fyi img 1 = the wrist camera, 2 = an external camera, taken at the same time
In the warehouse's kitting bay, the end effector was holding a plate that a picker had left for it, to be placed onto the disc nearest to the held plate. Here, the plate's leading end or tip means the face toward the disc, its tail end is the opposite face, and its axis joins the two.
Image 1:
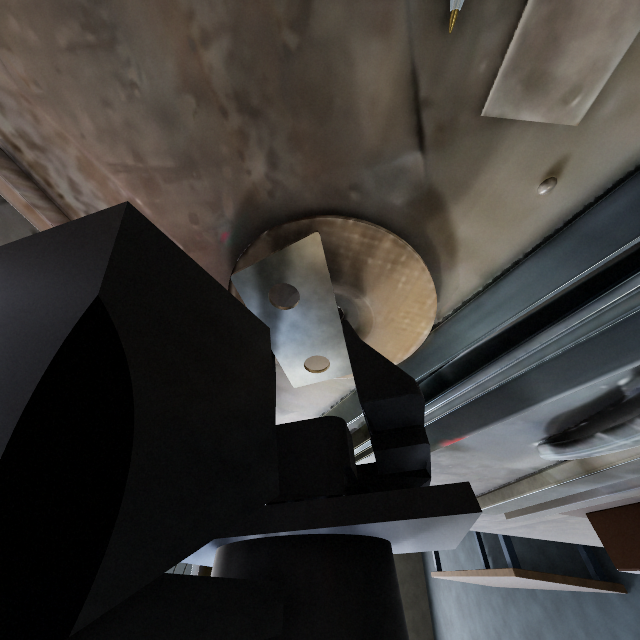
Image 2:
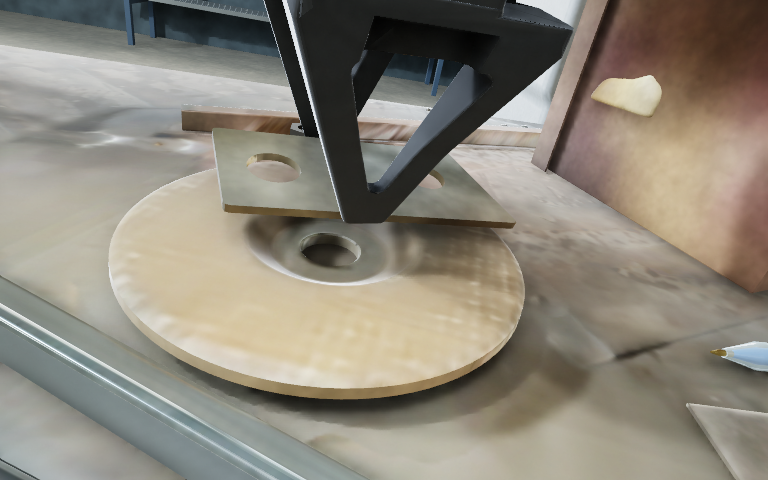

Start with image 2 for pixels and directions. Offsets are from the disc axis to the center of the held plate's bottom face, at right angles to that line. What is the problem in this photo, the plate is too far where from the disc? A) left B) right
B
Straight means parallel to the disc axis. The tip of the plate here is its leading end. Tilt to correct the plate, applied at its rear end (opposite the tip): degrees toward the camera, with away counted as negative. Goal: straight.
-8°
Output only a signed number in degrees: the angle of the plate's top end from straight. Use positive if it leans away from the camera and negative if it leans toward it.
-8
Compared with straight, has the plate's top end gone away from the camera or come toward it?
Toward
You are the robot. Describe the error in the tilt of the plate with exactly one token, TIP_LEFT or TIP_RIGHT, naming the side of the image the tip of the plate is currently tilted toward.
TIP_LEFT
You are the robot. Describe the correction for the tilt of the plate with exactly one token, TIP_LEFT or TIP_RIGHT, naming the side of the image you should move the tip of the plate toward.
TIP_RIGHT
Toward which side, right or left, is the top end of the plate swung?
right
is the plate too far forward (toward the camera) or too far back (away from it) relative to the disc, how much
too far back, 15.2 mm
